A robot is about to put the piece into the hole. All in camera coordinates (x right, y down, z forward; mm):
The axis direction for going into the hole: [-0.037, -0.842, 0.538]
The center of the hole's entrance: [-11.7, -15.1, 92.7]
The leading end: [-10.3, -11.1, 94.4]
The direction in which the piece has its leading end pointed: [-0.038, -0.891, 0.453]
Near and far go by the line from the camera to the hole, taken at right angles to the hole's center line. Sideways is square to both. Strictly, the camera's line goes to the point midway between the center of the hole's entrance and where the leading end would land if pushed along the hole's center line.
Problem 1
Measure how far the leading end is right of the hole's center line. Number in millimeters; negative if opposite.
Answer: 1.7

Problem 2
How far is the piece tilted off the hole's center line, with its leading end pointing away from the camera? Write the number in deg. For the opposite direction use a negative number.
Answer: -6

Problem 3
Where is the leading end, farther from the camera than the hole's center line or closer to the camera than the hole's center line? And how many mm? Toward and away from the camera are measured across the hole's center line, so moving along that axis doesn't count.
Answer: farther, 3.4 mm

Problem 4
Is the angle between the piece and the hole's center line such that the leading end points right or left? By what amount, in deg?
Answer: left, 1°
